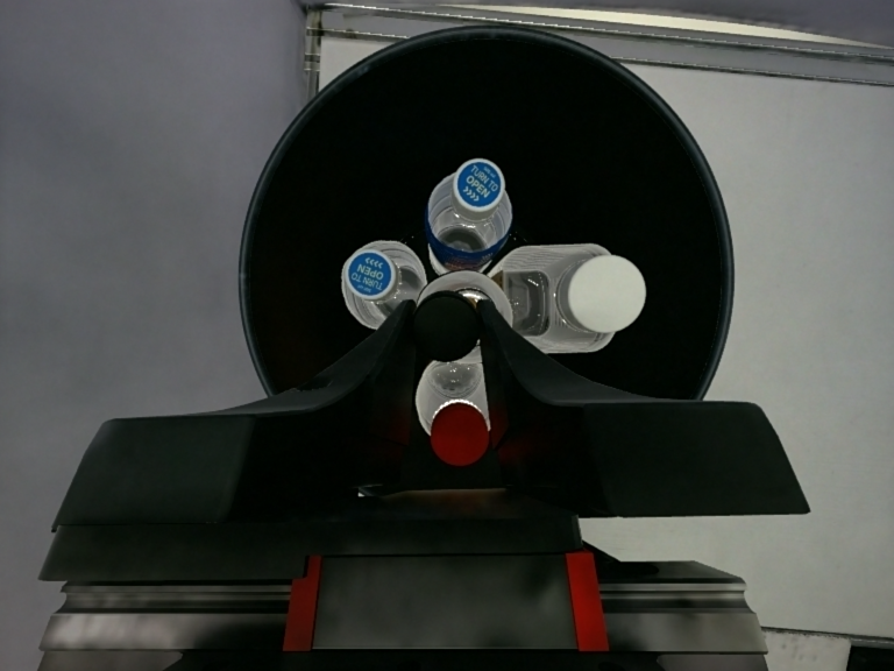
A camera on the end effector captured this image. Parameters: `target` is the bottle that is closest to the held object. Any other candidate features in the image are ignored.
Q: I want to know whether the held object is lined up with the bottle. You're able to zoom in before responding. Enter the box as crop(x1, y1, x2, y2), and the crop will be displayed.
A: crop(360, 260, 550, 450)
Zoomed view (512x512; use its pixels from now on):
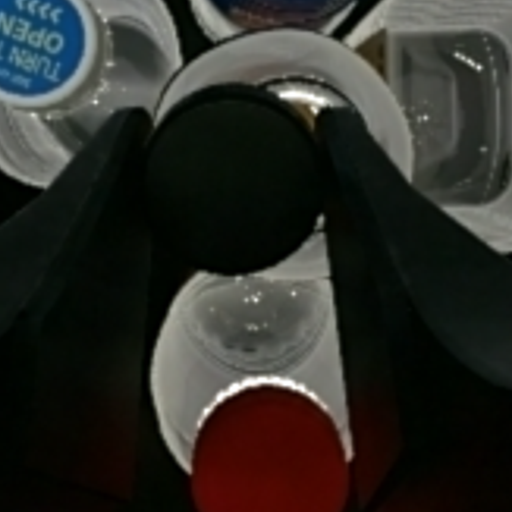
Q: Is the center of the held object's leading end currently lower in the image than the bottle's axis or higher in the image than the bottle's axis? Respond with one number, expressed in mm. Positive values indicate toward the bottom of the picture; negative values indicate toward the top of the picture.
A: +2.1
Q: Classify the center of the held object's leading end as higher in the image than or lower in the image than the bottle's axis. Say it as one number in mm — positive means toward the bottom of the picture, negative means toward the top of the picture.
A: +2.1
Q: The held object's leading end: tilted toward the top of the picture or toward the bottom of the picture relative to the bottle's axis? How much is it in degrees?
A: up, 11.1°
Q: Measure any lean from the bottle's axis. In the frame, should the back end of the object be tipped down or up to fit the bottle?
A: up
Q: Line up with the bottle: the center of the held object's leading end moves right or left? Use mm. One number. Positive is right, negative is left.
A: +11.1
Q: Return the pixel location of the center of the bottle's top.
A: (296, 158)
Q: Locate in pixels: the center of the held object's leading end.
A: (233, 172)
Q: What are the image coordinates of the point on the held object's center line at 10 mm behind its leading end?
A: (231, 186)
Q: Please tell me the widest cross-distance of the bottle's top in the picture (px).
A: 141 px
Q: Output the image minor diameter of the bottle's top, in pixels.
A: 136 px
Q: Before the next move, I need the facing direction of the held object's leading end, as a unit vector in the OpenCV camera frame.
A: [0.02, -0.26, 0.96]
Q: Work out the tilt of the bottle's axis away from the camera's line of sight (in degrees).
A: 3.8°
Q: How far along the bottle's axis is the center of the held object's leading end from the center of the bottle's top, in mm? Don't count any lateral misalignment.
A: Hard to tell from nearly end-on: roughly 1 to 18 mm. A side view would help.
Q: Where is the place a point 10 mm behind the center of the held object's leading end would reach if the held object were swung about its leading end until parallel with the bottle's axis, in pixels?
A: (232, 174)
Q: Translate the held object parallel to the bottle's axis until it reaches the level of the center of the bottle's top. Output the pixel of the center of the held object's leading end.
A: (233, 170)
